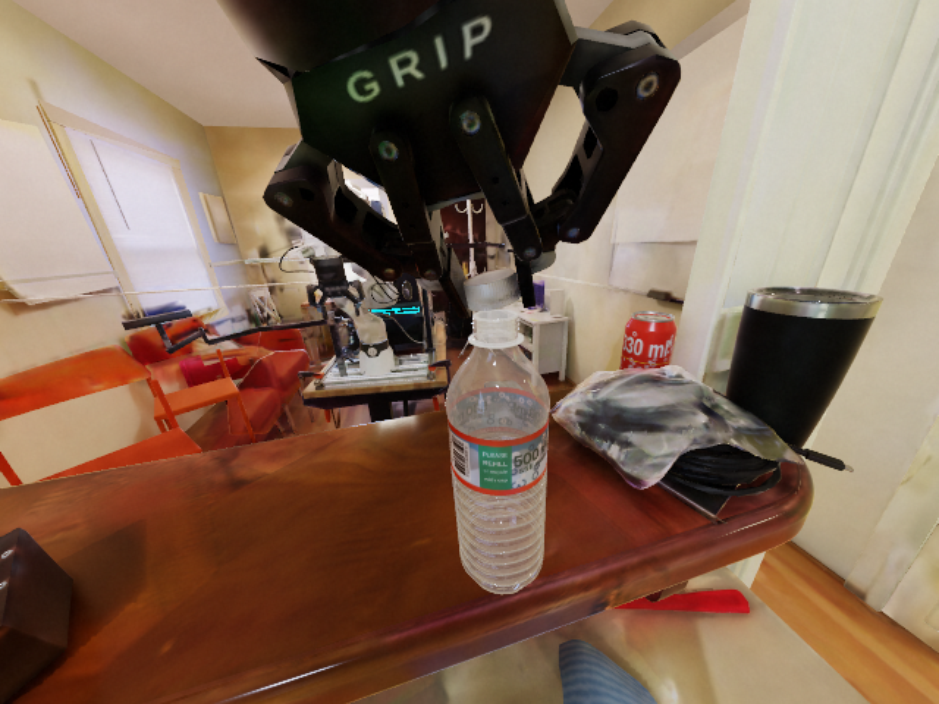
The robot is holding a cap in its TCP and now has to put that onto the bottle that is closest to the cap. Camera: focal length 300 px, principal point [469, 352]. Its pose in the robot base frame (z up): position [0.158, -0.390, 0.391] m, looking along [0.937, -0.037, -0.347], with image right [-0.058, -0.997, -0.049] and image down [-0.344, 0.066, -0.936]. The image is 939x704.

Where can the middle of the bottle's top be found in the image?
[495, 314]

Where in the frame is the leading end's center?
[494, 301]

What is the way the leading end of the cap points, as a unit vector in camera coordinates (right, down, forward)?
[0.25, 0.87, 0.43]

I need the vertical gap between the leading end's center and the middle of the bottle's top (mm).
6.0 mm

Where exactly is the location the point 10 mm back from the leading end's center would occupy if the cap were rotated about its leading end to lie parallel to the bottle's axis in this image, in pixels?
[494, 283]

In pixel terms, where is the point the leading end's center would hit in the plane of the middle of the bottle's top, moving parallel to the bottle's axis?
[494, 311]

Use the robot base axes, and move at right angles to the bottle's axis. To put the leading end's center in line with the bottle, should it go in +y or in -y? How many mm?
+y, 0.2 mm

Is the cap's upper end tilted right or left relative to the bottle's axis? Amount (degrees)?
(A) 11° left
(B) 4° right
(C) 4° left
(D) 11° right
A

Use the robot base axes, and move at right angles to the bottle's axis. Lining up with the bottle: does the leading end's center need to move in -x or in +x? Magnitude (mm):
Can't tell exactly from this view: somewhere between 15.0 mm -x and 2.0 mm -x. A closer look or another angle would help.

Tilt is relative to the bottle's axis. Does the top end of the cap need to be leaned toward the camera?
No

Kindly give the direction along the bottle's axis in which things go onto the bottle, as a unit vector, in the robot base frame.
[0.00, 0.00, -1.00]

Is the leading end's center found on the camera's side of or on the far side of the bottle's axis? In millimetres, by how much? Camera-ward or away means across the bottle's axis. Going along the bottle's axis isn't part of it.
Can't tell exactly from this view: probably between 2.0 mm to the far side and 17.0 mm to the far side. I'd look again from closer, or from another side.

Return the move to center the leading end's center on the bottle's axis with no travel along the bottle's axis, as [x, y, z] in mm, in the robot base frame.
[-5.4, 0.2, 0.0]
